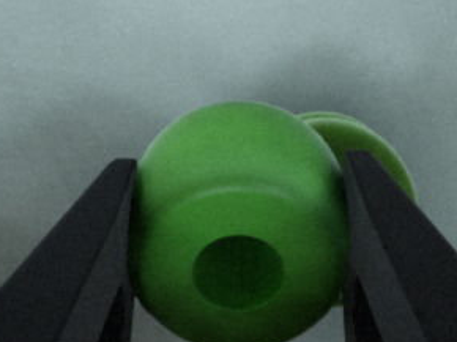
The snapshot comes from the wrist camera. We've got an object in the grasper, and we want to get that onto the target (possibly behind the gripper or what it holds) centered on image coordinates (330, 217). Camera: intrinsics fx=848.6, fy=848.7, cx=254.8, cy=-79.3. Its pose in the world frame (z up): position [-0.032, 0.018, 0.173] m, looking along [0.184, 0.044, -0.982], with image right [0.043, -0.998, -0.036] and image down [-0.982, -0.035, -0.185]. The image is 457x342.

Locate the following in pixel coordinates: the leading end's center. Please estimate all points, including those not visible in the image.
(238, 177)

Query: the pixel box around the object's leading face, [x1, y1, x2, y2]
[144, 94, 332, 255]

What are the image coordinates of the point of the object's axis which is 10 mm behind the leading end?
(238, 226)

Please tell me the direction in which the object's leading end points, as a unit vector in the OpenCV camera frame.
[-0.02, -0.32, 0.95]

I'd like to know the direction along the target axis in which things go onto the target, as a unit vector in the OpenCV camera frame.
[0.04, 0.19, 0.98]

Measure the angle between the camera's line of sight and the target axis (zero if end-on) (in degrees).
9.0 degrees

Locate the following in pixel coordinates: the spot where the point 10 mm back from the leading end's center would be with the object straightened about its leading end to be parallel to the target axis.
(234, 186)

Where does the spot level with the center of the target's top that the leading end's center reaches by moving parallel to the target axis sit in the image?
(244, 166)

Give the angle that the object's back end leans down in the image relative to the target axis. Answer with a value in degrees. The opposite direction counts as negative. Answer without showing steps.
29.3

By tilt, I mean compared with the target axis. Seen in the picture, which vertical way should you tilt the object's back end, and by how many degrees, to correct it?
Up, 29.3°

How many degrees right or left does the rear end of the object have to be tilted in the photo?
2.8° left.

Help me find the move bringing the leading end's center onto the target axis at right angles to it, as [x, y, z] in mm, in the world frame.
[-6.8, -13.5, 0.0]

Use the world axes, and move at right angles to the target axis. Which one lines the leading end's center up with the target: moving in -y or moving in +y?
-y

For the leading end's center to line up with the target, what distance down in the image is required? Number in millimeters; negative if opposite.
7.4

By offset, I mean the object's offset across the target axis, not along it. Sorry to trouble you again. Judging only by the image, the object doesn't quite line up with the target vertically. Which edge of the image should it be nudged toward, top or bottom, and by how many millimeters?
Bottom, 7.4 mm

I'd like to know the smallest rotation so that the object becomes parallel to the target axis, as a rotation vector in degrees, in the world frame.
[-4, 29, 0]

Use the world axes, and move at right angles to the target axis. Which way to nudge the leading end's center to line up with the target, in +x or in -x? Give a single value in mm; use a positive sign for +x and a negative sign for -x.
-6.8

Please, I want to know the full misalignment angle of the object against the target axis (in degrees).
29.5 degrees
